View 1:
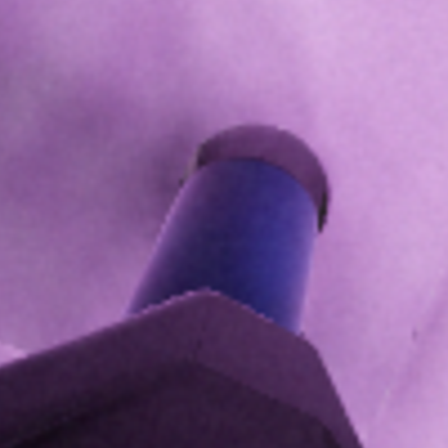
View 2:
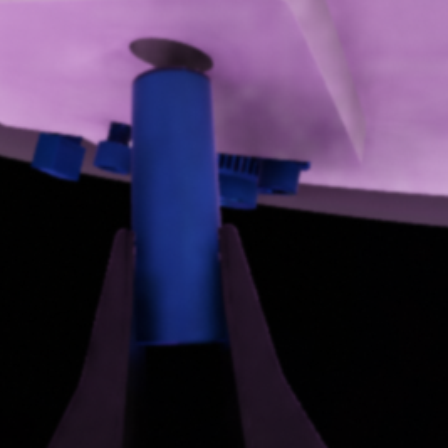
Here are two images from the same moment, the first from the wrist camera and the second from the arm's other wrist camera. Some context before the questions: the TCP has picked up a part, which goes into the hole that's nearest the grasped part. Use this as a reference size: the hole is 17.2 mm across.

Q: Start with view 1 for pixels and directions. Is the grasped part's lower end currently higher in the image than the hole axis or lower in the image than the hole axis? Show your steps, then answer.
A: Leading end at (246, 219), hole at (254, 197)
Gap along the axis ≈ 5.7 mm
Pushed straight in, it lands at (249, 209)
Its miss has a component of 12.4 px down in the image
Scale that way ≈ 8.39 px/mm
Offset = 12.4 / 8.39 = 1.5 mm
Final answer: Lower

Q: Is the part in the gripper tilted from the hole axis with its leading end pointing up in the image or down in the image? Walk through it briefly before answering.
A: Leading end at (246, 219)
10 mm back along its center line: (232, 265)
If it were straight, that would be at (239, 240)
The difference has a component of 25.3 px down in the image
At about 9.56 px/mm, that's 25.3 / 9.56 = 2.6 mm
Its back end leans asin(2.6 / 10) = 15° that way, so its leading end points up in the image
Final answer: Up

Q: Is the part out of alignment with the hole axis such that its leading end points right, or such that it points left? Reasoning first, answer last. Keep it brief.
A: Leading end at (246, 219)
10 mm back along its center line: (232, 265)
If it were straight, that would be at (239, 240)
The difference has a component of 7.0 px left
At about 9.99 px/mm, that's 7.0 / 9.99 = 0.7 mm
Its back end leans asin(0.7 / 10) = 4° that way, so its leading end points right
Final answer: Right
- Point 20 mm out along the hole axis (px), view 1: (241, 236)
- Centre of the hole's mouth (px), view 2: (170, 57)
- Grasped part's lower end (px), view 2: (171, 83)
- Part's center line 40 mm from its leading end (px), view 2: (178, 290)
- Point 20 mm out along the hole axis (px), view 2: (148, 152)
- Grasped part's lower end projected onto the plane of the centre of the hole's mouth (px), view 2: (177, 57)

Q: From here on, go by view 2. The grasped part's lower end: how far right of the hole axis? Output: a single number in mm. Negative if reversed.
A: +1.3

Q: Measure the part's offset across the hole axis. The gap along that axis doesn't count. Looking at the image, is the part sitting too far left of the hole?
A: No
